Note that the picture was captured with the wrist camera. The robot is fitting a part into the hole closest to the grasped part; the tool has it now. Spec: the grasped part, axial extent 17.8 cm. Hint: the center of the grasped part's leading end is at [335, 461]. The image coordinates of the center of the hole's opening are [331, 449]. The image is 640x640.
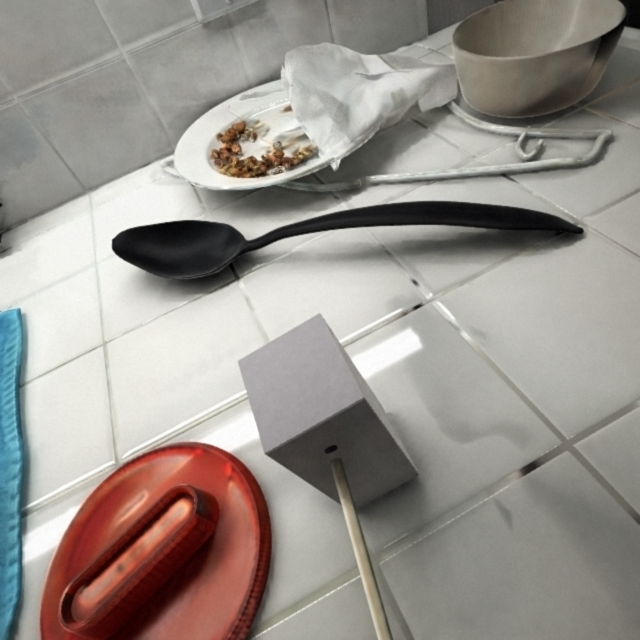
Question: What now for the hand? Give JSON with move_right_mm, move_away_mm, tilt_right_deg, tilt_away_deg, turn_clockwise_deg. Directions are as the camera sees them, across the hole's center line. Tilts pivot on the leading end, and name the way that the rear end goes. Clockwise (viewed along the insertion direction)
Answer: {"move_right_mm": -0.1, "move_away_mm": -2.7, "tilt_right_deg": 7, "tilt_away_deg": 0, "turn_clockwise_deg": 0}
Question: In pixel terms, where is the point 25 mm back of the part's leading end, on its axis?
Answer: [356, 533]
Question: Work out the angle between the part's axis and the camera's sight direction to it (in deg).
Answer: 66
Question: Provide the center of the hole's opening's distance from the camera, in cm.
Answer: 16.0 cm
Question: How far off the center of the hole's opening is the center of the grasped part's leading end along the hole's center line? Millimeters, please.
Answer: 3.5 mm
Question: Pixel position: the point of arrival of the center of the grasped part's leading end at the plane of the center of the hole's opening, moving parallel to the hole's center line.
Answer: [332, 452]
